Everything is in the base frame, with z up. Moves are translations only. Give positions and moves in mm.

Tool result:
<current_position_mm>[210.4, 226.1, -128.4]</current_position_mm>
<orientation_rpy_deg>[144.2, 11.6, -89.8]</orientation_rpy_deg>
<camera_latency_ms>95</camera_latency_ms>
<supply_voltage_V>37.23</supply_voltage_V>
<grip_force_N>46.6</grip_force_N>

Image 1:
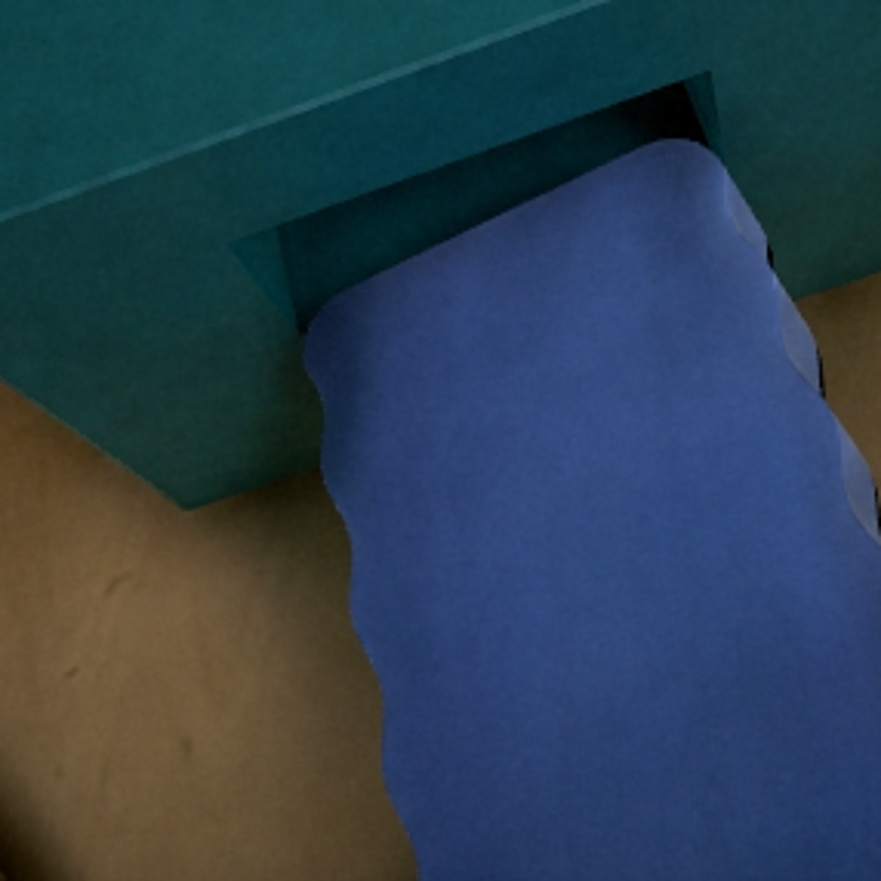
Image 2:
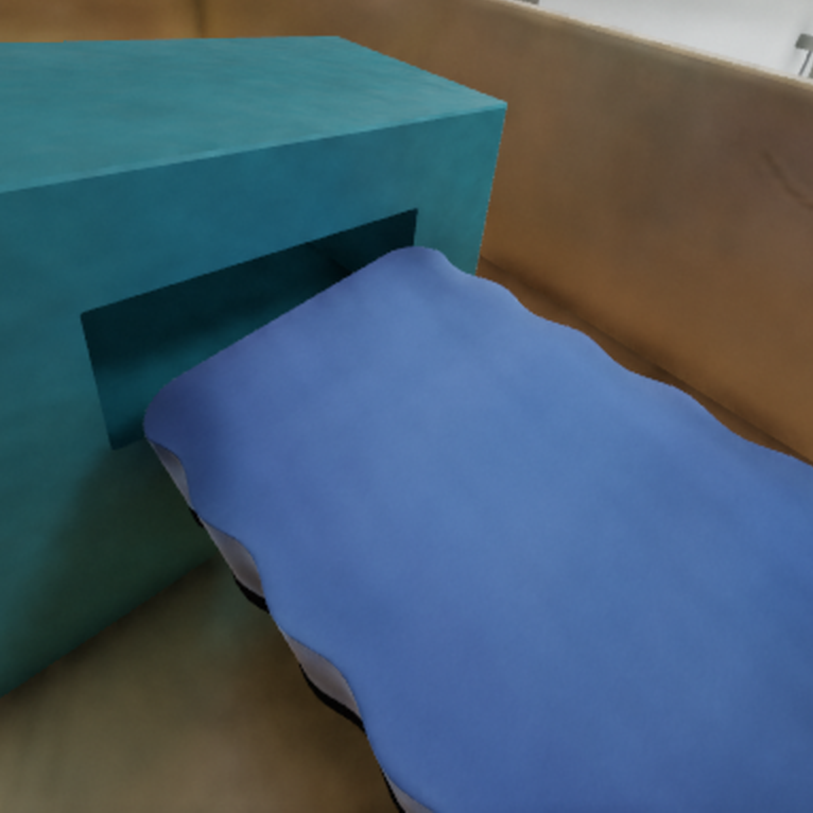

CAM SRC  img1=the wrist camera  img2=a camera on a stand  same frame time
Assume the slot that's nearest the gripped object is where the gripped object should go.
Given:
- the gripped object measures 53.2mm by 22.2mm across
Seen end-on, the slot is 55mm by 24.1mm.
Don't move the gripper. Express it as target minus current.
[0.0, 0.0, 0.0]
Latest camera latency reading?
95 ms
